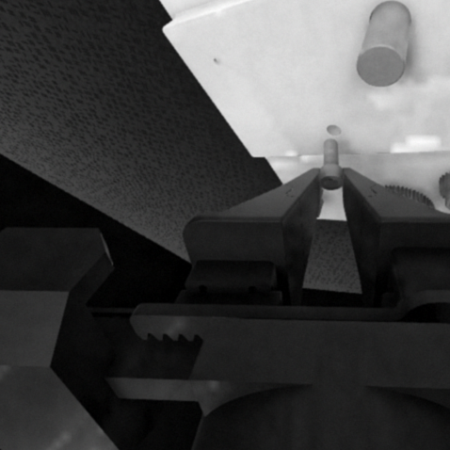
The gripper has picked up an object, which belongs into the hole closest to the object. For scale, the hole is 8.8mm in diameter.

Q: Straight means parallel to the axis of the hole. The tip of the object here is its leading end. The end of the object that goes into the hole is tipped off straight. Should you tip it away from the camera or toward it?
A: toward
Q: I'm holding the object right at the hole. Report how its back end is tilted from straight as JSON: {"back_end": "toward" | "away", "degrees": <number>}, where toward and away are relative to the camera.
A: {"back_end": "toward", "degrees": 4.1}
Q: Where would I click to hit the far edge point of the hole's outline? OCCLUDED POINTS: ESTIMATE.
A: (332, 135)
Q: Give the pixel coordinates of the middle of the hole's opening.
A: (333, 130)
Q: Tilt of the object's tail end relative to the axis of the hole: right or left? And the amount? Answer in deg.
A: 13.7° right
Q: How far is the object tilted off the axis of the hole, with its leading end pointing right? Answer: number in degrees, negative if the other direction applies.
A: -13.7
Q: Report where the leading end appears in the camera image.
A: (330, 143)
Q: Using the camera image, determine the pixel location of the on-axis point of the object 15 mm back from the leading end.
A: (331, 163)
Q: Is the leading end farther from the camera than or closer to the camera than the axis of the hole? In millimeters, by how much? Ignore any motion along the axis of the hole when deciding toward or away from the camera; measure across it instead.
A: 2.2 mm closer
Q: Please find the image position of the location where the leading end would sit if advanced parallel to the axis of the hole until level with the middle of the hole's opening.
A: (335, 128)
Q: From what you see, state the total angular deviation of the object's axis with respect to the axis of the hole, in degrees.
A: 14.3
